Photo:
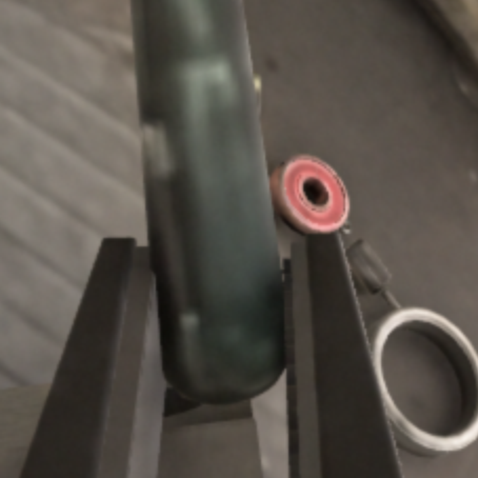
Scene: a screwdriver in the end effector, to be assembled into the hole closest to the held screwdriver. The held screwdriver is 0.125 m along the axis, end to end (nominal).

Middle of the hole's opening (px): (127, 407)
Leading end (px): (230, 396)
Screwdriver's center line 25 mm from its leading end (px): (207, 233)
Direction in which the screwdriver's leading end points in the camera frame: [0.12, 0.91, 0.40]
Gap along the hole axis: 1.7 mm
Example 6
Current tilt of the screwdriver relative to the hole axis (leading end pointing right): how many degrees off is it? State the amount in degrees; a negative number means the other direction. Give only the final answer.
1.4
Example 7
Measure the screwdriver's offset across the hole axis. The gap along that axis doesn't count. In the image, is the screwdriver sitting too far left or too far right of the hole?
Right
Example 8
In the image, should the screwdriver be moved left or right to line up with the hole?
Left
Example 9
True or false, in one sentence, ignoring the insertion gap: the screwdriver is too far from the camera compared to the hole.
False, it is not too far from the camera.
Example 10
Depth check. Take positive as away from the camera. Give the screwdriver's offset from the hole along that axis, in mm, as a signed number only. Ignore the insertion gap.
-8.1
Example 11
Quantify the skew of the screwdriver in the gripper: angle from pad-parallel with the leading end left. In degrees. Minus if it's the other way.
-4.4
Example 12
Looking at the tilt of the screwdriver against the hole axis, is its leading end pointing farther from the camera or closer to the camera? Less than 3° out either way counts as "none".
Farther
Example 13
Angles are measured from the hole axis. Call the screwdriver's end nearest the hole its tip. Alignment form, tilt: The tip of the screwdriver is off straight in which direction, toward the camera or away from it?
The tip is off straight by 20.3° away from the camera.
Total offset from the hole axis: 16.3 mm
